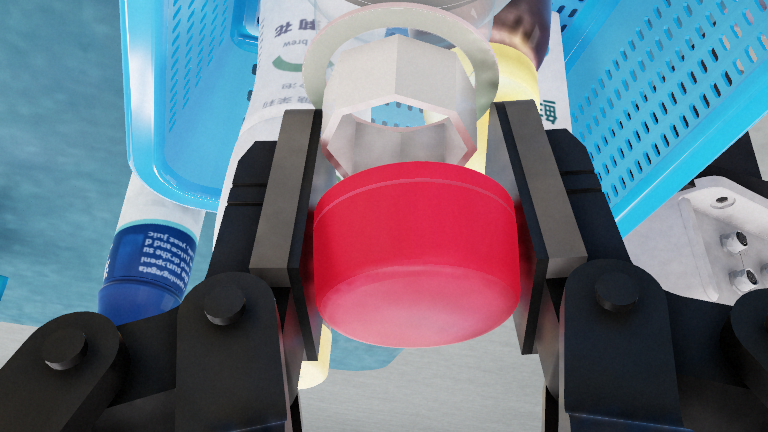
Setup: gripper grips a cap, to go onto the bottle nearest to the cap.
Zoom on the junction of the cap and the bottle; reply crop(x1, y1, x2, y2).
crop(250, 0, 570, 320)
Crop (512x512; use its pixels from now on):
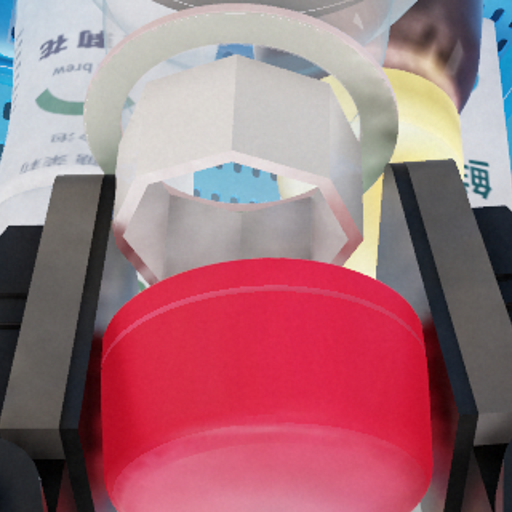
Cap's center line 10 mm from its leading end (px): [266, 443]
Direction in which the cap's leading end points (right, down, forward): [-0.02, -0.85, 0.53]
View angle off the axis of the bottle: 52 degrees
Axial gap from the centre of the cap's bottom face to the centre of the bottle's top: 1.11 cm
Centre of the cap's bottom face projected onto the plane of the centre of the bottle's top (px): [264, 258]
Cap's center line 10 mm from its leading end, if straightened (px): [258, 443]

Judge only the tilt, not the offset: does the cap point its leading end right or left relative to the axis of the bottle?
Left

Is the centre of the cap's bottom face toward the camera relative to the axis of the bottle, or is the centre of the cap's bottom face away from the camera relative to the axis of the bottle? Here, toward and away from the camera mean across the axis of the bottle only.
Away

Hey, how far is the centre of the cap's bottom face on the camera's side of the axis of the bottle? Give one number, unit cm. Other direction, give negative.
-0.32
